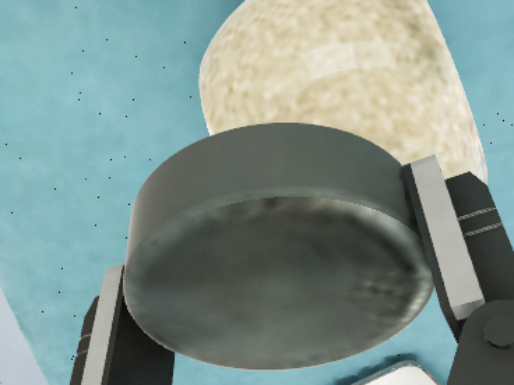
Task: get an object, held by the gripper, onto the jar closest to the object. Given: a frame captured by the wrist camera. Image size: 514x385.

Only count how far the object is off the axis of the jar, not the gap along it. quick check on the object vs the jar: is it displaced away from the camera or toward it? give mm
toward the camera, 17.1 mm
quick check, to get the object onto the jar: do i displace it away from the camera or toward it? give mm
away from the camera, 17.1 mm
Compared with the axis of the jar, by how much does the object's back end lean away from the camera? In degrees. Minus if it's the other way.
9.0
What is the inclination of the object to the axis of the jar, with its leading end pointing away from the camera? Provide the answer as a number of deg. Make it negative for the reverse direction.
-9.0
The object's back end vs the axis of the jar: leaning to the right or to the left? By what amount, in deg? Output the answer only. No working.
left, 0.9°
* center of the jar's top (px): (369, 222)
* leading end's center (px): (275, 230)
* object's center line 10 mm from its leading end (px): (278, 265)
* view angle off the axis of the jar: 42.5°
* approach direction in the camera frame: [-0.04, -0.63, 0.78]
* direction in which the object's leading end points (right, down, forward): [-0.05, -0.74, 0.67]
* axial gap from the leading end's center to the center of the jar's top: 15.9 mm
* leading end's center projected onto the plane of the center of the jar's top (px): (272, 187)
